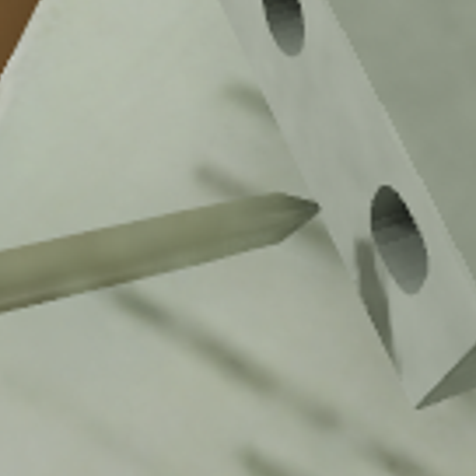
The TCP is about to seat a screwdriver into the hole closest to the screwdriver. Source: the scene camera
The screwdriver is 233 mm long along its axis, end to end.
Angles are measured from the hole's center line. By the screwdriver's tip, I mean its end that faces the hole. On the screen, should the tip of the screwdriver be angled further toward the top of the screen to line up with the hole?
Yes
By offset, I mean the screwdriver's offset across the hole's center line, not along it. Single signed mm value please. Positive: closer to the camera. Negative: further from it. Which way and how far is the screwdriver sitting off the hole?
-6.9
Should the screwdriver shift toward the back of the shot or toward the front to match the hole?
Toward the front
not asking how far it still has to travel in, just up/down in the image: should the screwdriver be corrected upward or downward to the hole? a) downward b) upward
a
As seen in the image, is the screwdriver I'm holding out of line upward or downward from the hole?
upward
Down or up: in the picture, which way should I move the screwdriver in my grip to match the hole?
down
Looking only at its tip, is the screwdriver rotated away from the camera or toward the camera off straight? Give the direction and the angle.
Away from the camera, 10.5°
